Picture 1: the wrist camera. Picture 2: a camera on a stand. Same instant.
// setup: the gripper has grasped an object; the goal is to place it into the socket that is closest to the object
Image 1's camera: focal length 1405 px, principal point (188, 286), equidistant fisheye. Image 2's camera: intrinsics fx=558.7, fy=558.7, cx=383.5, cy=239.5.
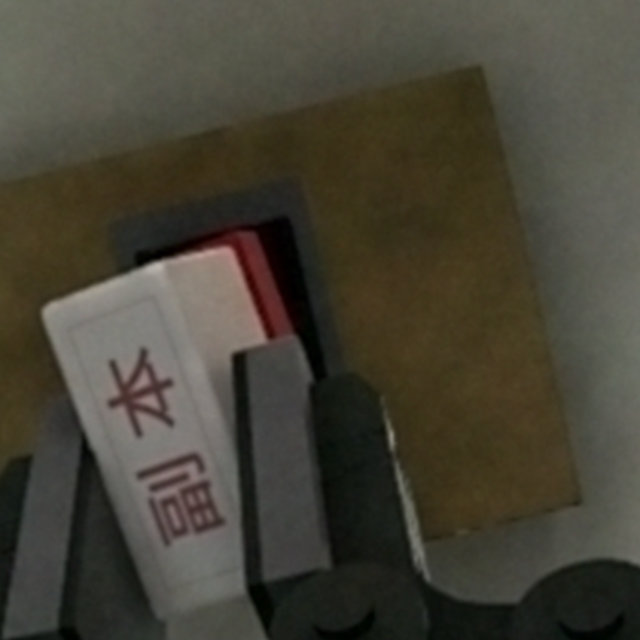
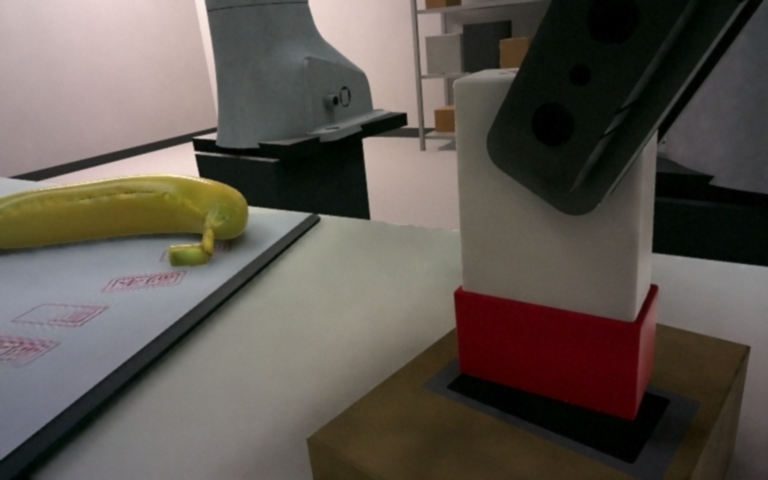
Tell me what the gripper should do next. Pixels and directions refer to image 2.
Roll the object 7 deg clockwise, as seen from its tail end. Then push it straight in.

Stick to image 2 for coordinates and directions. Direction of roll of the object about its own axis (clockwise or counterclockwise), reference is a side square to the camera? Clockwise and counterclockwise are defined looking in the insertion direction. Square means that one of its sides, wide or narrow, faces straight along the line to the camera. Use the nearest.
clockwise

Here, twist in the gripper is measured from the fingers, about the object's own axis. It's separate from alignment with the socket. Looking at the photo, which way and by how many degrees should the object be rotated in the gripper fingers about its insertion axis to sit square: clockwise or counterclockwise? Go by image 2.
clockwise, 5°

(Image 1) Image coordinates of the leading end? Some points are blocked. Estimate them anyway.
(241, 377)

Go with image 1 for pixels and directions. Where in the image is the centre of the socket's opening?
(244, 375)

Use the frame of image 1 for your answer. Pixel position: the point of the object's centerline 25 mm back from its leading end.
(217, 398)

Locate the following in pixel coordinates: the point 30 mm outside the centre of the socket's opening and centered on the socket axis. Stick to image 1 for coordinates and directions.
(224, 398)

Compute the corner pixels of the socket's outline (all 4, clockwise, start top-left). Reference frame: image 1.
(132, 251), (289, 213), (356, 498), (200, 532)

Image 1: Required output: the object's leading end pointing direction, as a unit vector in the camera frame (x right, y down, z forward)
[0.16, -0.04, 0.99]

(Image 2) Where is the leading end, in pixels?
(552, 371)

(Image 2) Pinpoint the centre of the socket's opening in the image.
(553, 393)

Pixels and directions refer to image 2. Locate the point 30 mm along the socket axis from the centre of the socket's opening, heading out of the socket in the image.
(555, 269)

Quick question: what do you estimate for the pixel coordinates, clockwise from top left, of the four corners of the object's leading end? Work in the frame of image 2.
(491, 333), (652, 370), (634, 422), (458, 373)

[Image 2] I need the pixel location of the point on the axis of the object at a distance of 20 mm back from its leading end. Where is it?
(552, 290)

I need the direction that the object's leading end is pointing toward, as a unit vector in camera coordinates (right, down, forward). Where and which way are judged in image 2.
[0.11, 0.92, 0.37]

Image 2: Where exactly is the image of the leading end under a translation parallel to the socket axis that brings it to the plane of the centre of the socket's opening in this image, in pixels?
(552, 393)

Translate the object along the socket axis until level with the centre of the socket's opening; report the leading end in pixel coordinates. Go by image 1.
(245, 373)

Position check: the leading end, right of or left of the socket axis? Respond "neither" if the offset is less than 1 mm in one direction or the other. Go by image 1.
neither

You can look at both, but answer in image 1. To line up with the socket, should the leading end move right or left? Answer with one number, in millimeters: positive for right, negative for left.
-0.1
